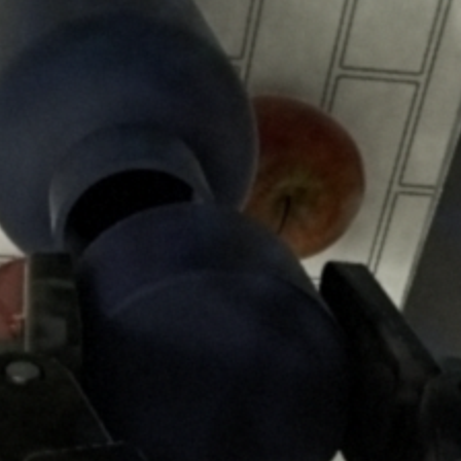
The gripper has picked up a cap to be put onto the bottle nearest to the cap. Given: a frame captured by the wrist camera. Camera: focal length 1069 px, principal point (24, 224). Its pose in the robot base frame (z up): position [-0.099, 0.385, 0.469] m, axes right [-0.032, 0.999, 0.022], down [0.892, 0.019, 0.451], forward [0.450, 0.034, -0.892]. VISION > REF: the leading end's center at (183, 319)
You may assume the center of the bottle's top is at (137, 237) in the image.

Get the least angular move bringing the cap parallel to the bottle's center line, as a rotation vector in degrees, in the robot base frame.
[-1, 6, 0]

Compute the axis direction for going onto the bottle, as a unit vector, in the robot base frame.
[0.00, 0.00, -1.00]

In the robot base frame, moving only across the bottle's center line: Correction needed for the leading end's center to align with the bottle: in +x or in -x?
+x
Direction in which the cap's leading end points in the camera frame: [0.00, -0.36, 0.93]

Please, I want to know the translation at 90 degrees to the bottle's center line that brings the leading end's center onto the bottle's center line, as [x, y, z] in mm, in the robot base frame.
[12.5, -0.4, 0.0]
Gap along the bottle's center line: 53.6 mm

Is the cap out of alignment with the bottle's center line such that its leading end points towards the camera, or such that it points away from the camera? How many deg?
Away, 6°

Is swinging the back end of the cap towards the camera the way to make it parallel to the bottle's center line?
No
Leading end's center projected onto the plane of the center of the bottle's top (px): (144, 184)
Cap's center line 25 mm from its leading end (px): (207, 396)

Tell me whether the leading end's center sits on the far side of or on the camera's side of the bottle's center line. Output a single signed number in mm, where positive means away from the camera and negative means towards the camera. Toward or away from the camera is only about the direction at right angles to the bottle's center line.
-11.7

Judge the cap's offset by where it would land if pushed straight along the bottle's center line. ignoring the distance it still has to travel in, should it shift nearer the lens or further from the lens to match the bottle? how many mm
further from the lens, 11.7 mm
